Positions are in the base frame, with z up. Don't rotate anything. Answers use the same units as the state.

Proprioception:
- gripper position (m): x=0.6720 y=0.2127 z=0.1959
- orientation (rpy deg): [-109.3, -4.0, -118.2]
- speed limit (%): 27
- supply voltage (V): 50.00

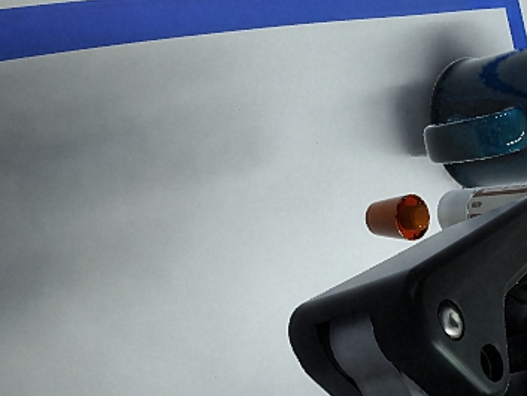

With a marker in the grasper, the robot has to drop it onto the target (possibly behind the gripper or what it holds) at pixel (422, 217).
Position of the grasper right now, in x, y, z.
x=0.6720 y=0.2127 z=0.1959
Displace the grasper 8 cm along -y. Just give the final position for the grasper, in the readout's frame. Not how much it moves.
x=0.6720 y=0.1327 z=0.1959
